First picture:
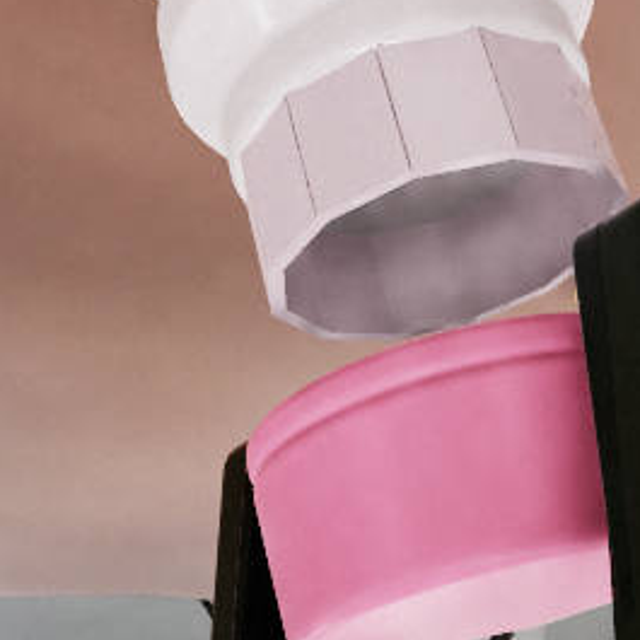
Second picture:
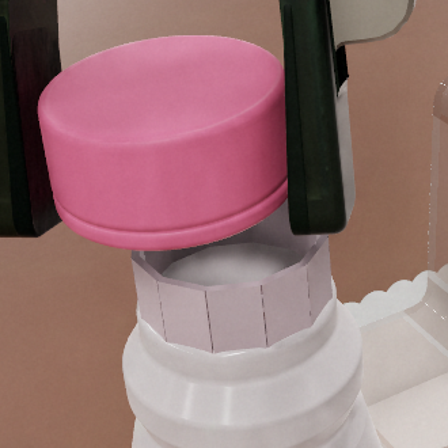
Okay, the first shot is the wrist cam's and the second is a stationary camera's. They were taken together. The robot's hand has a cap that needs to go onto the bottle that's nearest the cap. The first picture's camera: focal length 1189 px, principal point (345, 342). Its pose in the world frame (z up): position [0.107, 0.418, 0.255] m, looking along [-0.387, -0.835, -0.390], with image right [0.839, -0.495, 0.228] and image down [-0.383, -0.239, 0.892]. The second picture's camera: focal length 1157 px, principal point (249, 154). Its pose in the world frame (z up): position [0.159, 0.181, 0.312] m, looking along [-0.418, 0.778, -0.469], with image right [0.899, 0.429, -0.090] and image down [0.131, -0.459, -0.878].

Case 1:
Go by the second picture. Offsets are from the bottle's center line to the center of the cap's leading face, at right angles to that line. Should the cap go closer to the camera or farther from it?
Farther

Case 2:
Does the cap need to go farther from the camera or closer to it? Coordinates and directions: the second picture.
Farther from the camera, by 2.0 mm.

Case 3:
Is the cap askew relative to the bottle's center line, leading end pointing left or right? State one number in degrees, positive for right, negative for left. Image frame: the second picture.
1
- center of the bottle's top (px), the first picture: (446, 257)
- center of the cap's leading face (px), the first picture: (452, 403)
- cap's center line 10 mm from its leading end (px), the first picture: (481, 506)
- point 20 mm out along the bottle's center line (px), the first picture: (508, 462)
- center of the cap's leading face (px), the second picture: (177, 187)
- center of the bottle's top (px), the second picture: (228, 233)
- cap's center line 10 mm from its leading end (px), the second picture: (168, 132)
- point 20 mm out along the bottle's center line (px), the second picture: (216, 128)
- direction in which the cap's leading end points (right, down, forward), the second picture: [0.11, 0.88, 0.47]
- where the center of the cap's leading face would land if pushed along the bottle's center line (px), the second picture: (185, 245)
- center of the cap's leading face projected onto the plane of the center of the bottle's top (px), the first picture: (422, 297)
